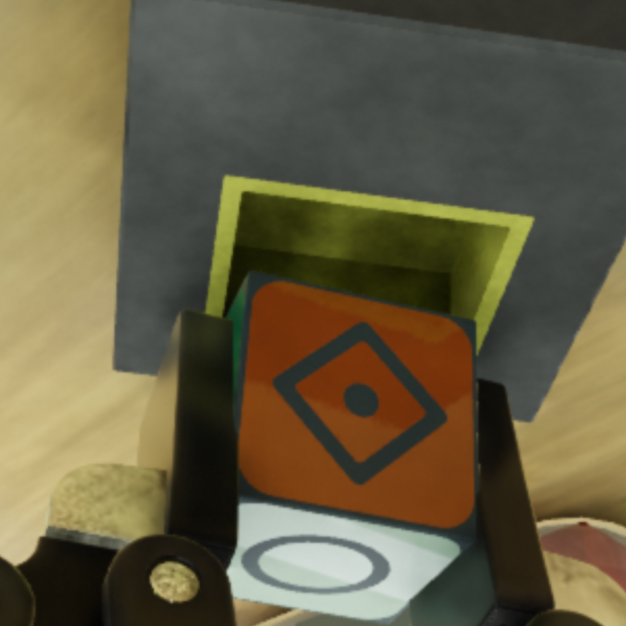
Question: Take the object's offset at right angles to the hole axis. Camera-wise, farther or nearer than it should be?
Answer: Farther

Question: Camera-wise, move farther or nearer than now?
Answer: Nearer

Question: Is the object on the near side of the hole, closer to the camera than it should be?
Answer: No

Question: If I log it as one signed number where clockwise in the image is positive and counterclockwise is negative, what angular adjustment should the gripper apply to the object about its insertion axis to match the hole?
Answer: -10°

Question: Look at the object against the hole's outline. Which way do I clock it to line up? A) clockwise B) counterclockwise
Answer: B

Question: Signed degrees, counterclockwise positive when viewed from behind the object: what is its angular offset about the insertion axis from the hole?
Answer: -10

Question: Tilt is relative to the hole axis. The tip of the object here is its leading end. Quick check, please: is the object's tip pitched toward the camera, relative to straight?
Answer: Yes

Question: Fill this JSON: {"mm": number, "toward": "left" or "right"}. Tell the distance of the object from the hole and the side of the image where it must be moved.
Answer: {"mm": 3.1, "toward": "right"}

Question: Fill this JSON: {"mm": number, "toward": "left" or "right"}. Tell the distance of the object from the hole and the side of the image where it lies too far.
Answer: {"mm": 3.1, "toward": "left"}
